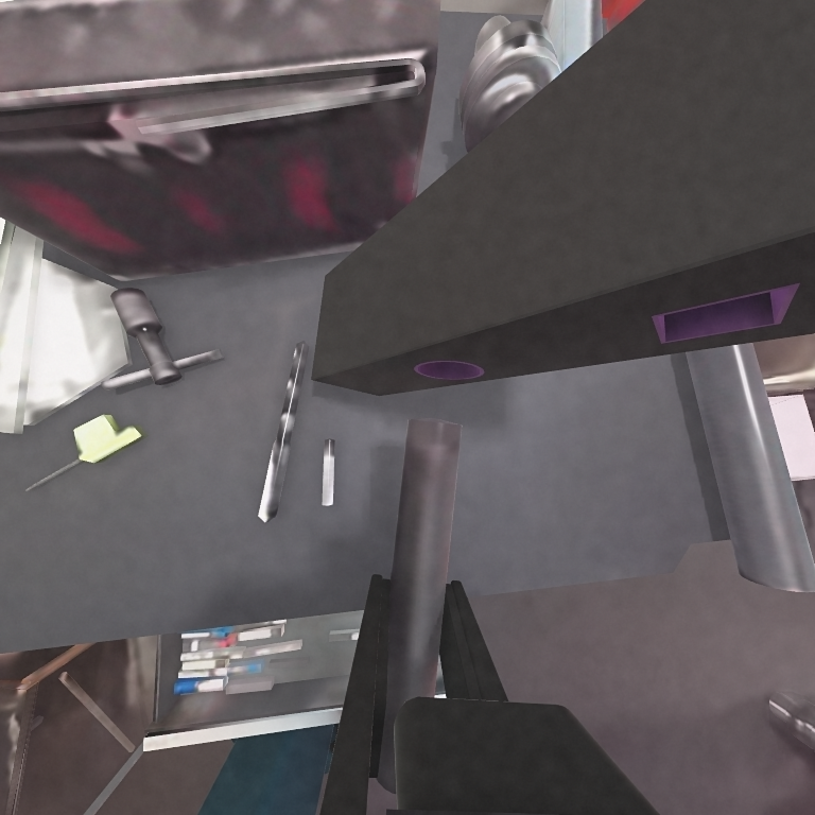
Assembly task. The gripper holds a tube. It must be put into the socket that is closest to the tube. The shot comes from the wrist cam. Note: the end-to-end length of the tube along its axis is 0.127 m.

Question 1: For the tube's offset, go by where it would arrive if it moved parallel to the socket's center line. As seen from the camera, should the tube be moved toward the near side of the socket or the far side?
far
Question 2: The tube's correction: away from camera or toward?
Away from the camera.
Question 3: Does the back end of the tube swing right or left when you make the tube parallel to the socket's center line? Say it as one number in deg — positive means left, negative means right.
-3
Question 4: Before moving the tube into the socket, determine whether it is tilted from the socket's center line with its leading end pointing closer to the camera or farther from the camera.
closer
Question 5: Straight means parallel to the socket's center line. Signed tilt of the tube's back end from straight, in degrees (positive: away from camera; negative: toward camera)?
+6°
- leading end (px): [435, 418]
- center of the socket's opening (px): [448, 371]
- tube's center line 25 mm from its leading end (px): [428, 483]
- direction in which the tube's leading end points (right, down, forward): [0.11, -0.99, 0.04]
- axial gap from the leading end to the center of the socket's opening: 20.7 mm
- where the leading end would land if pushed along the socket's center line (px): [438, 366]
